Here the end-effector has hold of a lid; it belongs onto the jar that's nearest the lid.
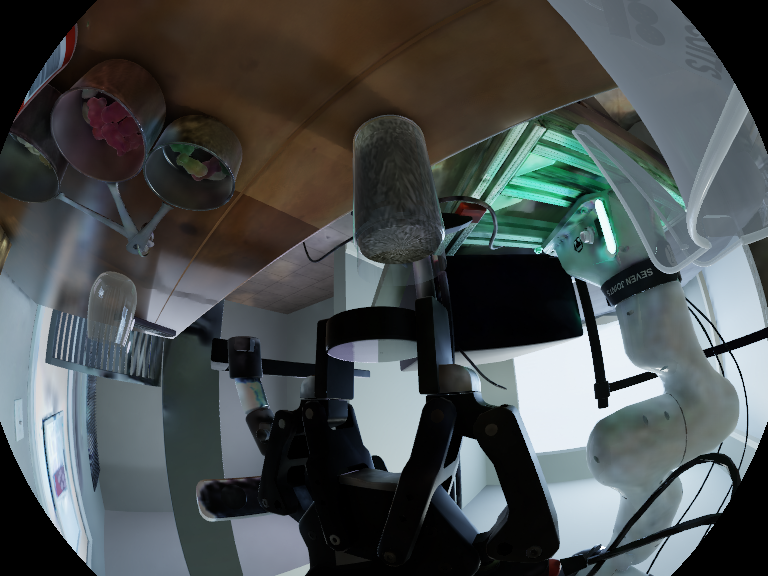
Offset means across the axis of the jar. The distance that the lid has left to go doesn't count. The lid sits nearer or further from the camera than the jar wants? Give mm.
Further, 6.5 mm.
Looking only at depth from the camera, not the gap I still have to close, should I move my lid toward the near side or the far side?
Toward the near side.
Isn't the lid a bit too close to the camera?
No
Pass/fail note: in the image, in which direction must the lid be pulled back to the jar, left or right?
Right
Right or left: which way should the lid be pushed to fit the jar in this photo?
It should be pushed to the right.
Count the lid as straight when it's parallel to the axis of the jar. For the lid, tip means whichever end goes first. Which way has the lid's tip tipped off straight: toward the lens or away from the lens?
Away from the lens, by 5.8°.
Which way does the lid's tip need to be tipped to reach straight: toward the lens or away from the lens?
Toward the lens, by 5.8°.
